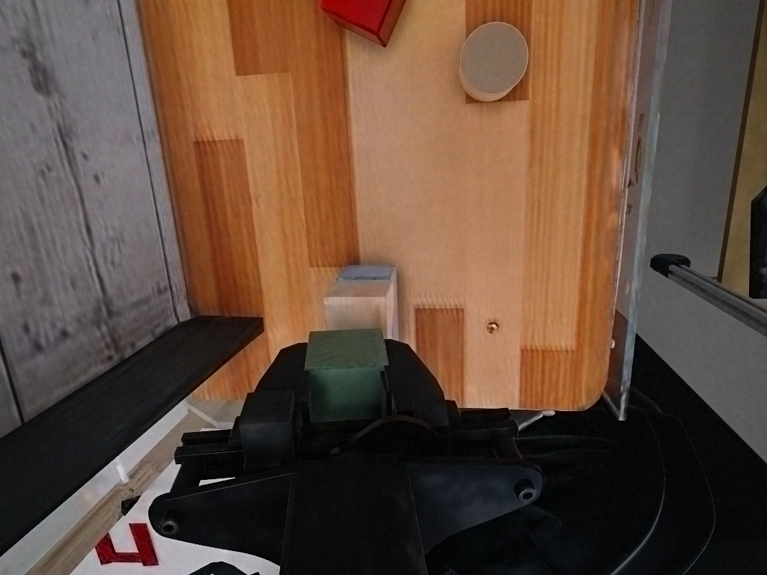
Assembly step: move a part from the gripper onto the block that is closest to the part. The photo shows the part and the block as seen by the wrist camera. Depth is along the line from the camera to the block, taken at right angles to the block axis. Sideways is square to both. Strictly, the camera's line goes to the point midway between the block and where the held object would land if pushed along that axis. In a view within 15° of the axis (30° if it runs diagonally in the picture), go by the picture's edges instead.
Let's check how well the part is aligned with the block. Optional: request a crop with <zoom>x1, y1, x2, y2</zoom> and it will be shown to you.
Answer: <zoom>280, 270, 440, 430</zoom>
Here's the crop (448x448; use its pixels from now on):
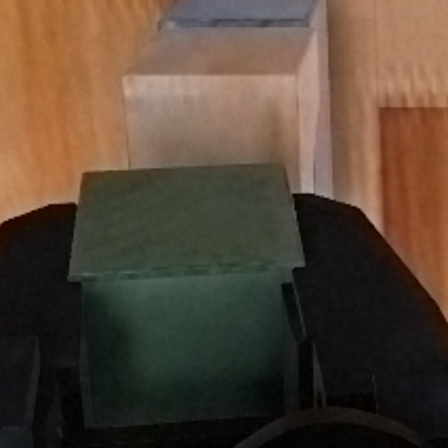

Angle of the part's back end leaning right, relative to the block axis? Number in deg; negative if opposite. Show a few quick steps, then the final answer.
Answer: Leading end at (188, 259)
20 mm back along its center line: (190, 336)
If it were straight, that would be at (155, 326)
The difference has a component of 35.9 px right
At about 7.77 px/mm, that's 35.9 / 7.77 = 4.6 mm
Its back end leans asin(4.6 / 20) = 13° that way, so its leading end points left
=> +13

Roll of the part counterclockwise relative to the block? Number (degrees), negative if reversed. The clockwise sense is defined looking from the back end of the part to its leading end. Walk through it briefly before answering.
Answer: Across its leading end, its midline runs from (88, 265) to (287, 254)
Matched to the block, that would run from (88, 268) to (287, 251)
So it's rolled about 2° clockwise
=> -2

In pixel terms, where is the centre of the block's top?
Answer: (212, 165)

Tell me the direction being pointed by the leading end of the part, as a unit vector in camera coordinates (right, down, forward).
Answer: [-0.09, -0.35, 0.93]

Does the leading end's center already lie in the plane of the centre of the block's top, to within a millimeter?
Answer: No

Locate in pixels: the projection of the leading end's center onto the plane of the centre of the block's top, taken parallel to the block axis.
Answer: (228, 177)

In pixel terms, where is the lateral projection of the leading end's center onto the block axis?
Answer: (170, 246)

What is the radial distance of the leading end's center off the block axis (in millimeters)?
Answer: 3.2
